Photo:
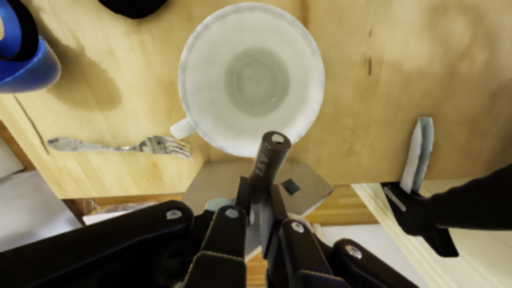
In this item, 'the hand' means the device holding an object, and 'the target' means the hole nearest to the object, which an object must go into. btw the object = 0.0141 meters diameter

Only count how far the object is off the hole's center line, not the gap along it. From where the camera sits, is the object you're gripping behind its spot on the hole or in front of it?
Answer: Behind
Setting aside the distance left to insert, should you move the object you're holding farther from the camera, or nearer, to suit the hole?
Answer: Nearer
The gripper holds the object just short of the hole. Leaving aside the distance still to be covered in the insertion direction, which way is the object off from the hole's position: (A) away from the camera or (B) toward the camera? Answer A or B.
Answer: A
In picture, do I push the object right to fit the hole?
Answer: No
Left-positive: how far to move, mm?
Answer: 4 mm
